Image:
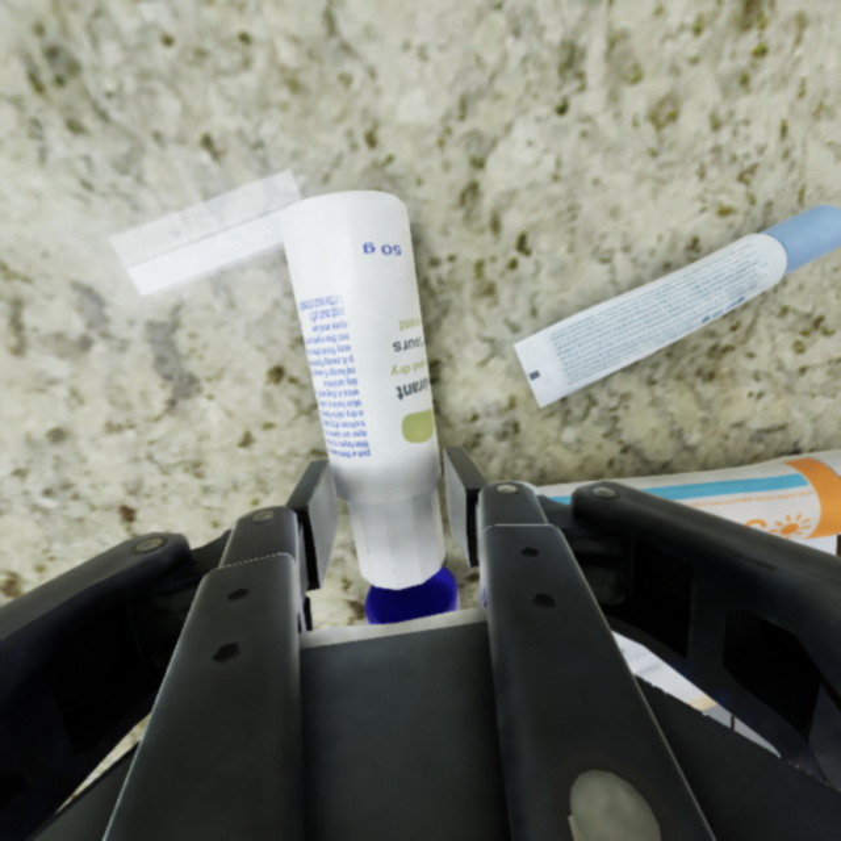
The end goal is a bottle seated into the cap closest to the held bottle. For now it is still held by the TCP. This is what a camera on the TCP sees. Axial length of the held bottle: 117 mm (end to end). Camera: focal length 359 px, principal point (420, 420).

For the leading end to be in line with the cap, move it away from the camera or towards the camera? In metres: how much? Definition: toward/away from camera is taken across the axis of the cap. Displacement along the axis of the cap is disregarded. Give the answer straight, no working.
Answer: away, 0.001 m
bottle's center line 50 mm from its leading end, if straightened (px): (379, 435)
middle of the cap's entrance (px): (411, 592)
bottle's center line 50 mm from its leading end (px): (381, 433)

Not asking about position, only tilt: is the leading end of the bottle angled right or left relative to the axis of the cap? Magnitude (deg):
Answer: left, 1.1°

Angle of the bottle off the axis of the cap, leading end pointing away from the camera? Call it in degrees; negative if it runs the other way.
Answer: -1.3

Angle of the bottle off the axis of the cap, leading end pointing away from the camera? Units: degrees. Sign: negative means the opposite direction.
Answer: -1.3
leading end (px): (402, 557)
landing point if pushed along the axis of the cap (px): (409, 594)
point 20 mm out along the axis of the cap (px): (403, 550)
